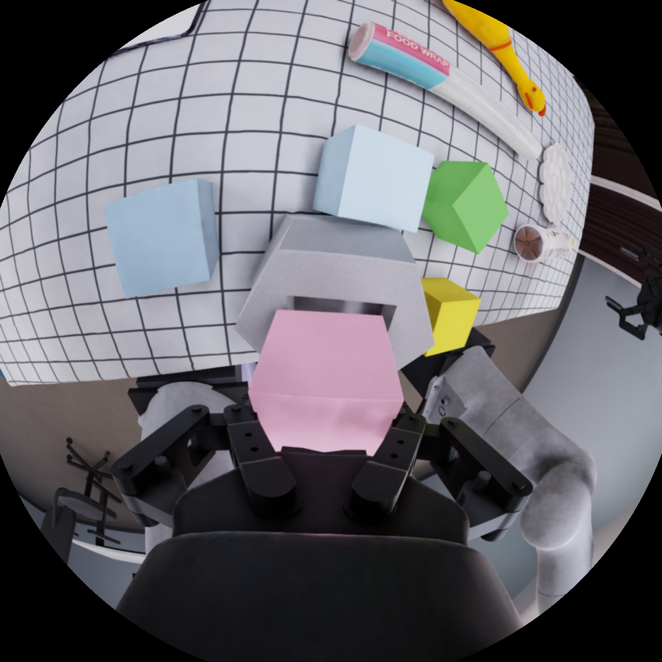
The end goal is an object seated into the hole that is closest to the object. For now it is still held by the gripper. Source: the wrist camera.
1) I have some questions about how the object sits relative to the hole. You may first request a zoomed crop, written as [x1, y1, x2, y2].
[240, 250, 460, 470]
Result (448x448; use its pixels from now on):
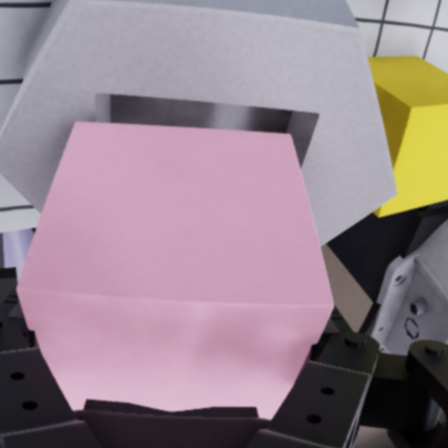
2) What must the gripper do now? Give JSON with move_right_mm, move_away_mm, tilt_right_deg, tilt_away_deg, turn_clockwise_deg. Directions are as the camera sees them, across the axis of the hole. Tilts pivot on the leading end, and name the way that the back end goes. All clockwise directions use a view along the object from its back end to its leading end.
{"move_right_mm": 6.7, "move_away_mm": -5.0, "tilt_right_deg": -1, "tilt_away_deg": 9, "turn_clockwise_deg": 2}
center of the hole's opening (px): [197, 179]
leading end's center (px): [178, 208]
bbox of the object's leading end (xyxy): [74, 120, 291, 276]
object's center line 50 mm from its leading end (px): [172, 322]
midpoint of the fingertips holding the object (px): [173, 307]
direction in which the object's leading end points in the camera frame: [0.02, -0.60, 0.80]
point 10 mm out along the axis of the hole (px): [197, 200]
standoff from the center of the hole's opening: 10.0 mm
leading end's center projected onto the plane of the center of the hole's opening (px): [179, 188]
